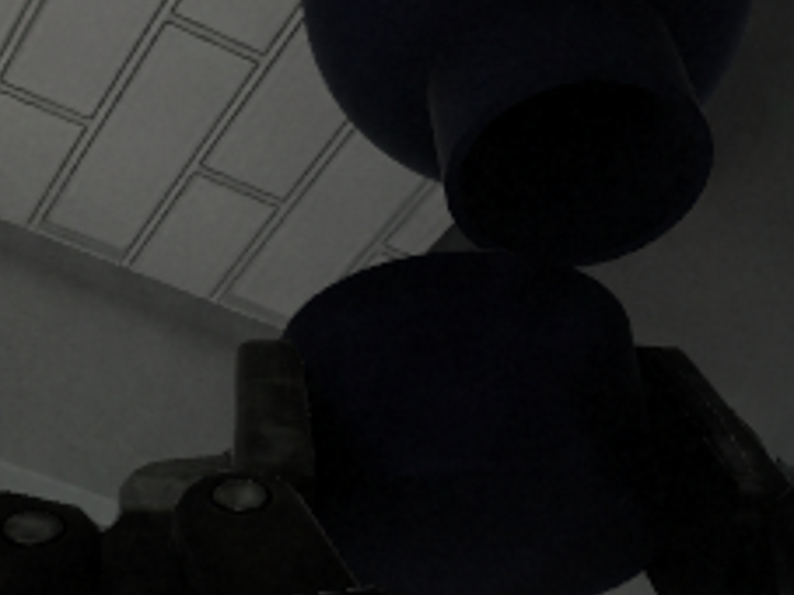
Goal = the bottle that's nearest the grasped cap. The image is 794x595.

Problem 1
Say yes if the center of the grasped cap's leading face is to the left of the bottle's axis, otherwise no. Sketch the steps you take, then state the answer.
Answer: Leading end at (450, 344), bottle at (576, 175)
Gap along the axis ≈ 31.6 mm
Pushed straight on, it lands at (422, 177)
Its miss has a component of 150.6 px to the left
Scale that way ≈ 7.38 px/mm
Offset = 150.6 / 7.38 = 20.4 mm
So: Yes

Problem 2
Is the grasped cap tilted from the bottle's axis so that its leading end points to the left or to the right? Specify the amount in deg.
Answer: 4° right

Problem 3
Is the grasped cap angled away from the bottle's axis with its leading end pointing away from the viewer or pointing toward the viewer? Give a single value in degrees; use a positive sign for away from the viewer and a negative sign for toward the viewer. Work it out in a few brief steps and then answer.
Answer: If it were straight, the grasped cap would be seen about 48° from end-on
It's seen about 59° from end-on
Its tail end leans 59 - 48 = 11° away from the viewer, so its leading end points toward the viewer
So: -11

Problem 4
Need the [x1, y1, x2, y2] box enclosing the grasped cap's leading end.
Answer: [278, 245, 628, 426]

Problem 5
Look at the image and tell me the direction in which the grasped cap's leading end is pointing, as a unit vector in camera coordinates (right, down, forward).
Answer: [0.03, -0.81, 0.58]

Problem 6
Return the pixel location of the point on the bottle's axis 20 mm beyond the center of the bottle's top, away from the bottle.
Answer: (606, 276)

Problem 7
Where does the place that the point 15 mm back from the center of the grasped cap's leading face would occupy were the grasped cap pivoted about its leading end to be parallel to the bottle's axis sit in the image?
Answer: (466, 441)
